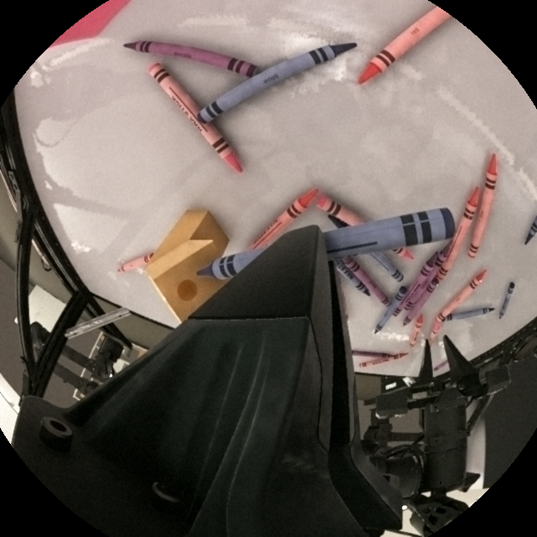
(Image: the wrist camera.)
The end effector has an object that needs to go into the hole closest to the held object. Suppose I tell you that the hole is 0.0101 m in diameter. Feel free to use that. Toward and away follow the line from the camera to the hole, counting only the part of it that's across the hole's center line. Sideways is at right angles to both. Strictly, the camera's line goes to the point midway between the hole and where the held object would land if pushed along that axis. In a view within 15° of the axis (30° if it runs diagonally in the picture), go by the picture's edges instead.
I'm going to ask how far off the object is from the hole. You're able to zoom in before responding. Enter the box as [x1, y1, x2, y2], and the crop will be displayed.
[150, 220, 250, 320]
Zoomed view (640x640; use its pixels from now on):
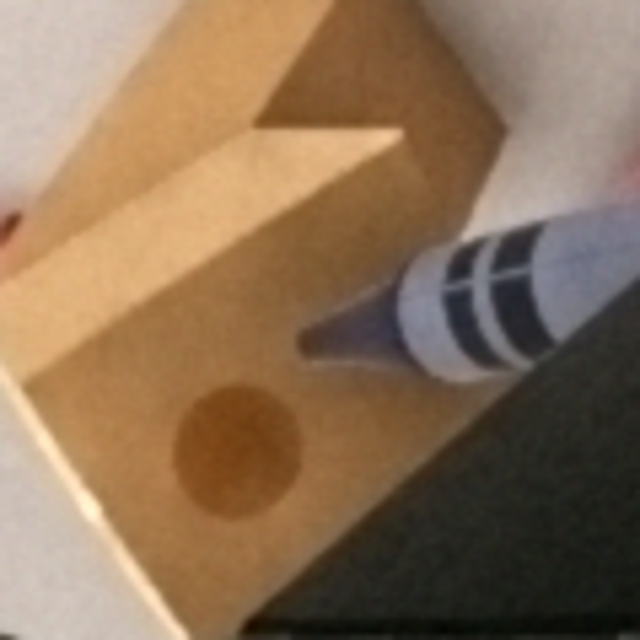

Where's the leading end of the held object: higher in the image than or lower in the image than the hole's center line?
higher

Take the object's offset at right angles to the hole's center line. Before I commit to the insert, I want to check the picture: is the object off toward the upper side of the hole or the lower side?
It's off toward the upper side in the picture.

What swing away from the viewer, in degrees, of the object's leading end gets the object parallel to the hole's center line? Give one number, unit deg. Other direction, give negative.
8.4

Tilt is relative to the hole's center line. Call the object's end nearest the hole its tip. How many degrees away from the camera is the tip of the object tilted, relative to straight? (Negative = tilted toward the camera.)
-8.4°

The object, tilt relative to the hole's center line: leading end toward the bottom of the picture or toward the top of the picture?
down

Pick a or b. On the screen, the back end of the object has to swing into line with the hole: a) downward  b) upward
a

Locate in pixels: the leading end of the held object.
(307, 345)

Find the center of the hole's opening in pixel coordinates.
(239, 452)

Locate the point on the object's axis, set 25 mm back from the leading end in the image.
(577, 285)

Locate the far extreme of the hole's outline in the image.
(295, 482)

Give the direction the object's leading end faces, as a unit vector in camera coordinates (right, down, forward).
[-0.82, 0.15, 0.55]

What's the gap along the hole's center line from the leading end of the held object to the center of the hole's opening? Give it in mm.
7.2 mm

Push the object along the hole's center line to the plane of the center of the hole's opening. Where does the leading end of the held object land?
(273, 331)
